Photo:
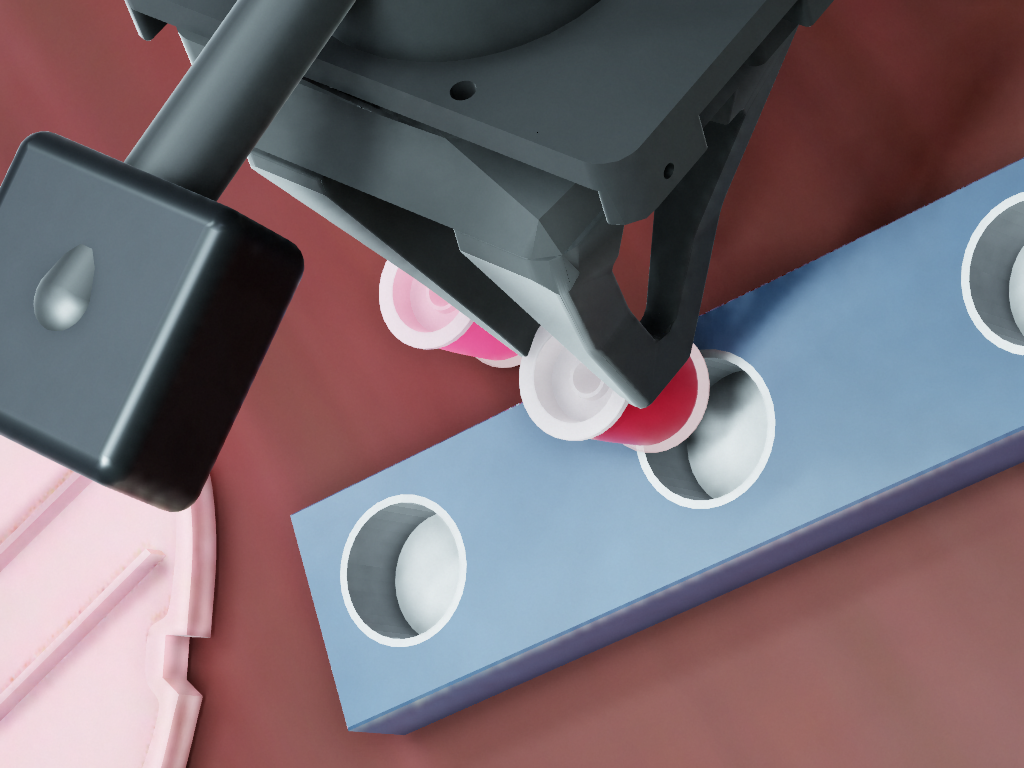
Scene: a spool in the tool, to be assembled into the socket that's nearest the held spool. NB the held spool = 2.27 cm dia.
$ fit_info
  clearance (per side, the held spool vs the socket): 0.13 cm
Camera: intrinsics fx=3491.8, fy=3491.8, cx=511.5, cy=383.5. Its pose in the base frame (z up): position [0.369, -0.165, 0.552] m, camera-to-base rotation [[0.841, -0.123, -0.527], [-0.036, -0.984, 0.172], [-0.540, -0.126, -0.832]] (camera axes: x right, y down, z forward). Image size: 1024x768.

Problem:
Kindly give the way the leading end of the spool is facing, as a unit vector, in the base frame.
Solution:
[0.00, 0.03, -1.00]
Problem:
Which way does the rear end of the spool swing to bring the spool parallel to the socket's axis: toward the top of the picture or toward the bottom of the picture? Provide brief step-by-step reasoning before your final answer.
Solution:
Leading end at (655, 389)
20 mm back along its center line: (597, 379)
If it were straight, that would be at (597, 375)
The difference has a component of 3.5 px toward the bottom of the picture
At about 5.77 px/mm, that's 3.5 / 5.77 = 0.6 mm
Its rear end leans asin(0.6 / 20) = 2° that way, so its leading end points toward the top of the picture
Answer: Up
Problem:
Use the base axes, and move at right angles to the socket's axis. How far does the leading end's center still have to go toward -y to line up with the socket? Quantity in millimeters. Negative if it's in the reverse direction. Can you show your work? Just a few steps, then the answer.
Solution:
Move toward the bottom of the picture ≈ 4.7 mm, along [-0.32, -0.95, 0.00]
Move away from the viewer ≈ -10.9 mm, along [-0.95, 0.32, 0.00]
y: 4.7 × -0.95 + -10.9 × 0.32 = -8.0 mm
Answer: 8.0
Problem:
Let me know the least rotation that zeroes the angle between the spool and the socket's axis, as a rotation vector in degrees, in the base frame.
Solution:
[-2, 0, 0]
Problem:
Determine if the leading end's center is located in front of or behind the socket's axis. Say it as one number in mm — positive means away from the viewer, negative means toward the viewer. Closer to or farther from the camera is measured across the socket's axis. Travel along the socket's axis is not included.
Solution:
10.9
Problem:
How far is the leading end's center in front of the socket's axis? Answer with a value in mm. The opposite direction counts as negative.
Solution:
-10.9
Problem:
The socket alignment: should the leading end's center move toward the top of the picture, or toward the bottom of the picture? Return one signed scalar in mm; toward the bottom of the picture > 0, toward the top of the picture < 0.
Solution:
4.7
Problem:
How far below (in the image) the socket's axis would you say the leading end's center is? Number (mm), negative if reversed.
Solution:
-4.7
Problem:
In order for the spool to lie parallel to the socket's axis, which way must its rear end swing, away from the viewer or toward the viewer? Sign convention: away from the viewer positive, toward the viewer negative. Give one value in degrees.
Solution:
0
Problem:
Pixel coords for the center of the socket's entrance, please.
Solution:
(704, 428)
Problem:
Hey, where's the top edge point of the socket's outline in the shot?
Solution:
(721, 358)
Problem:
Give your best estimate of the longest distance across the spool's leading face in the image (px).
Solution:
128 px
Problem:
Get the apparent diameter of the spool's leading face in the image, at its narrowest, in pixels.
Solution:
109 px
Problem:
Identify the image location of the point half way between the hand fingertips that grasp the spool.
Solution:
(608, 359)
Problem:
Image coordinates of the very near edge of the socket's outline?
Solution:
(765, 443)
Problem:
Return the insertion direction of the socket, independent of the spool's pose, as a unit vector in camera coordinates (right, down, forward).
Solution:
[0.54, 0.13, 0.83]
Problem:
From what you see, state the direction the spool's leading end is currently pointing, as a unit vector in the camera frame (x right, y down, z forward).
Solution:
[0.54, 0.09, 0.84]
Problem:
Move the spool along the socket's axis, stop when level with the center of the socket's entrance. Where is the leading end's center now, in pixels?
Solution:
(659, 390)
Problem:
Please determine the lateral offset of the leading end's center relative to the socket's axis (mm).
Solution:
11.8 mm
